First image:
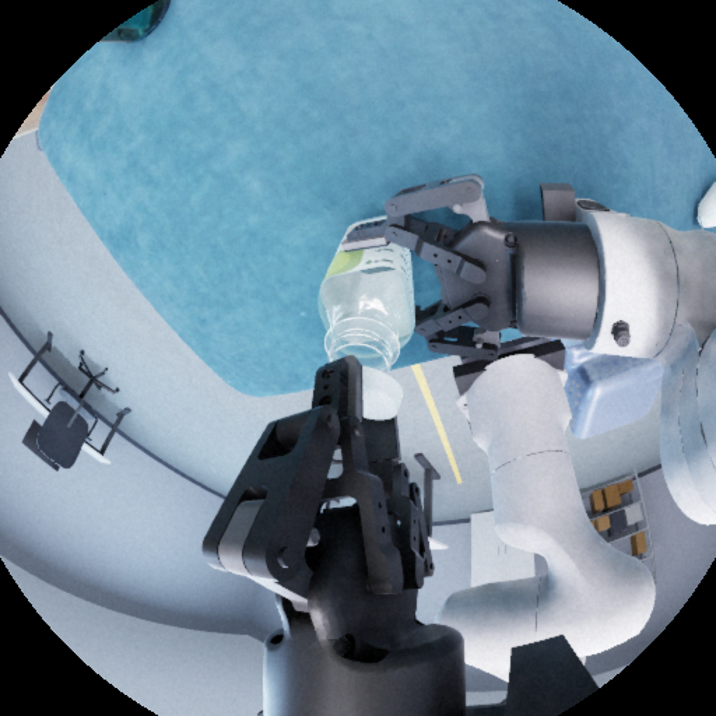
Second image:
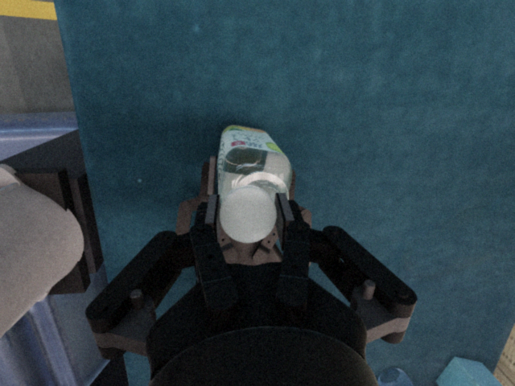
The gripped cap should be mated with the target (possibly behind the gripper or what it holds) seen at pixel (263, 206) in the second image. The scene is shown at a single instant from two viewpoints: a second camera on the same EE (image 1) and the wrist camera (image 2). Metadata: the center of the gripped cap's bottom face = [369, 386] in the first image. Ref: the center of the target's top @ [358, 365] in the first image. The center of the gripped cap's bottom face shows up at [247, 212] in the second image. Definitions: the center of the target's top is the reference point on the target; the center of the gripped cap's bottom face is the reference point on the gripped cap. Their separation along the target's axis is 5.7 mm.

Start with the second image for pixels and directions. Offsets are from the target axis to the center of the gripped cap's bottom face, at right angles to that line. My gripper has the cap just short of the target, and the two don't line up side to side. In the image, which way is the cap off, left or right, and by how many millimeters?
Left, 11.7 mm
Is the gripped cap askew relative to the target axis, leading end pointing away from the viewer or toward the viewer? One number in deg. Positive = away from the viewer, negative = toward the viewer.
15
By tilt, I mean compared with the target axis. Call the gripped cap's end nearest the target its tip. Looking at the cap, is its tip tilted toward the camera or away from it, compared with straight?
away
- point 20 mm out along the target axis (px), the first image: [354, 394]
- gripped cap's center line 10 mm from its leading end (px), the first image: [363, 401]
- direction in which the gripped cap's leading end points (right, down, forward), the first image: [0.32, -0.78, 0.54]
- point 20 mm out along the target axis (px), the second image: [267, 219]
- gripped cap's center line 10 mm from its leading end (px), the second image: [248, 215]
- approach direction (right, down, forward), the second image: [-0.12, -0.37, 0.92]
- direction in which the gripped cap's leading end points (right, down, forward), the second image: [-0.07, -0.12, 0.99]
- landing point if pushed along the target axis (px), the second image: [246, 208]
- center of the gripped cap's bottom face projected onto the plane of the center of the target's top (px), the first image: [370, 378]
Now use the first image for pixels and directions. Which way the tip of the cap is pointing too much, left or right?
It points too much to the right.
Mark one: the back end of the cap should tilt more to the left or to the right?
right
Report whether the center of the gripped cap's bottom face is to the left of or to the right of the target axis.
right
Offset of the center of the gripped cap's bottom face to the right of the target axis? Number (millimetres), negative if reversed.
7.2
